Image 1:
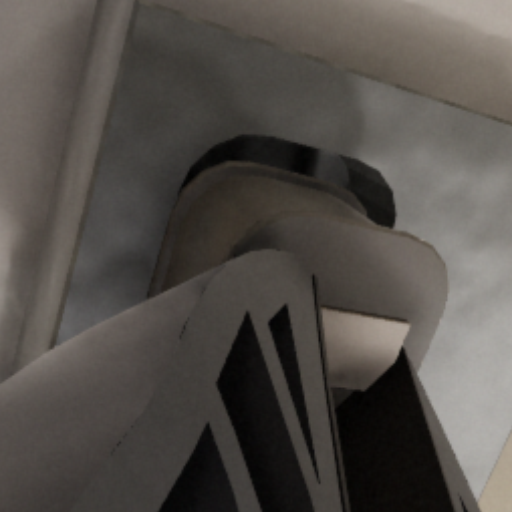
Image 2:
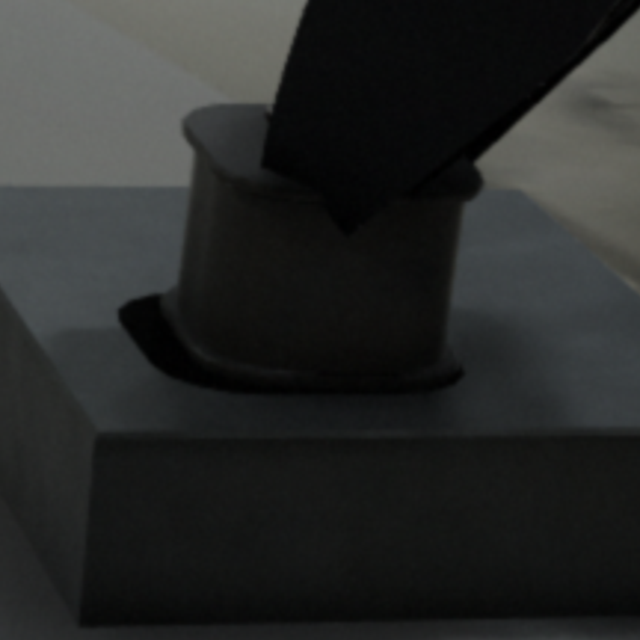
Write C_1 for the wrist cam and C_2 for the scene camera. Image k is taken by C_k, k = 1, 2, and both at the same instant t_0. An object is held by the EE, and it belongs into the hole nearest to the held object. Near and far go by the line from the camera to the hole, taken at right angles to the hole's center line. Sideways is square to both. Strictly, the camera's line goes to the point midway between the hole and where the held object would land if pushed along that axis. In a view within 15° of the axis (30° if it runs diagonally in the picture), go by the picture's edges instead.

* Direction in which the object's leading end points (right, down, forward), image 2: [-0.11, 0.94, 0.32]
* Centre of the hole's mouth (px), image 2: (288, 341)

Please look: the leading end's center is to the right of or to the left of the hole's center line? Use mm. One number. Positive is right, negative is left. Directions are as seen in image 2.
2

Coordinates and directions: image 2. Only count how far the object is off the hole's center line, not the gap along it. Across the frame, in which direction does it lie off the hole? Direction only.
right
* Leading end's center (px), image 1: (258, 272)
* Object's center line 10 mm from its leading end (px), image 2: (319, 243)
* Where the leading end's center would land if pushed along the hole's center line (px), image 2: (305, 351)
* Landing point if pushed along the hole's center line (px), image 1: (254, 268)
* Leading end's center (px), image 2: (307, 339)

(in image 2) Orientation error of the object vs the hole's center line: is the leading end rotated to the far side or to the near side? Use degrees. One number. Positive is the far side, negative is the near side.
2

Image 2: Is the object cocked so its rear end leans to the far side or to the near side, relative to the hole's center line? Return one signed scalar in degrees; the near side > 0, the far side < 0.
2

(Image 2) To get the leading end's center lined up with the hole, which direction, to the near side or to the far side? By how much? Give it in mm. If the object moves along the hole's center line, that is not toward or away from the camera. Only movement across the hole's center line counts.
Far side, 2 mm
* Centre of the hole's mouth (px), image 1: (276, 265)
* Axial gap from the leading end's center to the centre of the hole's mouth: 1 mm
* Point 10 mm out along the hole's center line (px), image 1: (309, 295)
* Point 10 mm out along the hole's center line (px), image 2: (297, 245)

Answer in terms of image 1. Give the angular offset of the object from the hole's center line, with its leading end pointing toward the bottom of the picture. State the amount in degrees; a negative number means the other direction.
-2

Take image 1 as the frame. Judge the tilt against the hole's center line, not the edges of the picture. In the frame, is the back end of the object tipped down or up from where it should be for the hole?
down
